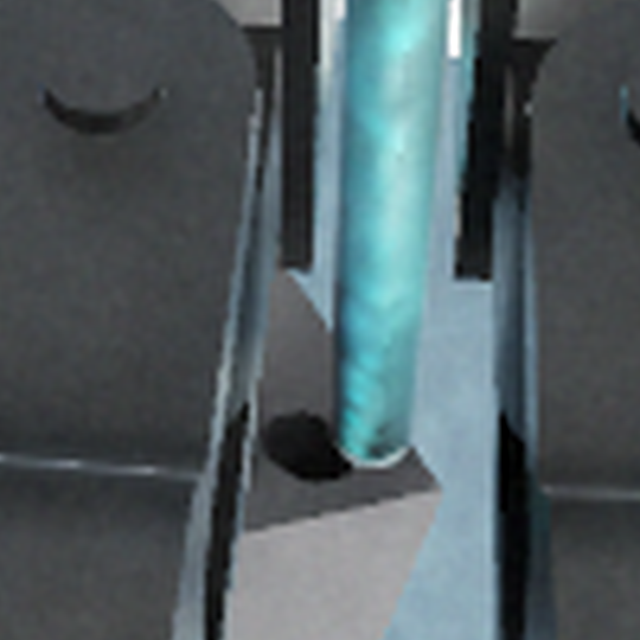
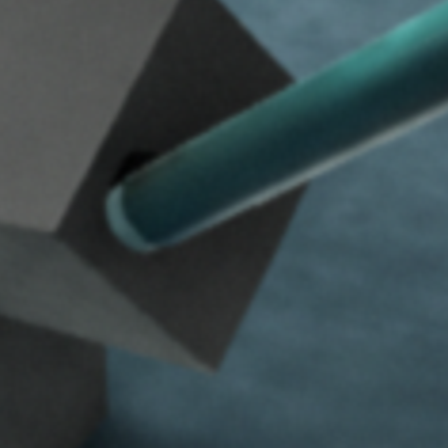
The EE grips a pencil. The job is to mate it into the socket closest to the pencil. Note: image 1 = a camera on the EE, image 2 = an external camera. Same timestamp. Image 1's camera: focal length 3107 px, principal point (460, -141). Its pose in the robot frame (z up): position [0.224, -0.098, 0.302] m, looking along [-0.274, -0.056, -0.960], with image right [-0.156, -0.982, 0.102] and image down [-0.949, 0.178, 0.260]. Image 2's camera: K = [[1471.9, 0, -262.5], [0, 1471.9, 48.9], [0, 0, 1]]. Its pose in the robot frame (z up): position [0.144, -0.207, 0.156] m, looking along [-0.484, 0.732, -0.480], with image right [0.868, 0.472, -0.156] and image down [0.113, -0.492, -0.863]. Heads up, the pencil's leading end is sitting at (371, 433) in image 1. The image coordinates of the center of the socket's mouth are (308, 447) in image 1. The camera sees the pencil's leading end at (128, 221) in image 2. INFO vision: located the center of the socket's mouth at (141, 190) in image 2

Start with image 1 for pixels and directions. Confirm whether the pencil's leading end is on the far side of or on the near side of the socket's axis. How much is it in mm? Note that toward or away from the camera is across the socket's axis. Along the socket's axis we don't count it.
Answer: far side, 1.7 mm
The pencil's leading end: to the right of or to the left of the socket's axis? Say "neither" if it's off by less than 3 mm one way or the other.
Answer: right
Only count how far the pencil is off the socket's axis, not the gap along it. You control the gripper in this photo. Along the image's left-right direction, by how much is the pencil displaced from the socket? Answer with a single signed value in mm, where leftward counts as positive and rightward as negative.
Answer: -4.3 mm
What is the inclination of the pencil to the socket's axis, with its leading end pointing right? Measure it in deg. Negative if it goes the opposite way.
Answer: 7
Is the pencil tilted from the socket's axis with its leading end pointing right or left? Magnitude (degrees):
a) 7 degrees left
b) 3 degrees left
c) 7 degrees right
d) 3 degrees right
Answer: c
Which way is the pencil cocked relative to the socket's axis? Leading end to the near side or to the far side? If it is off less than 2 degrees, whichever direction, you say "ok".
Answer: far side
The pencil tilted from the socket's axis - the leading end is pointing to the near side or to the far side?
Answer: far side
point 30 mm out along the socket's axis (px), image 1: (417, 168)
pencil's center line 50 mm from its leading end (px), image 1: (388, 146)
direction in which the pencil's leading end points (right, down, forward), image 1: [-0.05, 0.54, 0.84]
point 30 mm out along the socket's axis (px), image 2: (423, 234)
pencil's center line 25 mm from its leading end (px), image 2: (342, 110)
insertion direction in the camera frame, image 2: [-0.50, -0.03, 0.86]
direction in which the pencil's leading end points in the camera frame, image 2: [-0.49, 0.45, 0.75]
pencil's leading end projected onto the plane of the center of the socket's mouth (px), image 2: (110, 218)
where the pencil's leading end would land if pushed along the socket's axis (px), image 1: (363, 453)
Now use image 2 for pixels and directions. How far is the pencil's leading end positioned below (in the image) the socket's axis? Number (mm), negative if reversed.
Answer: 3.1
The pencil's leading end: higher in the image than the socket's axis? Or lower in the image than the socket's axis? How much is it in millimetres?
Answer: lower, 3.1 mm
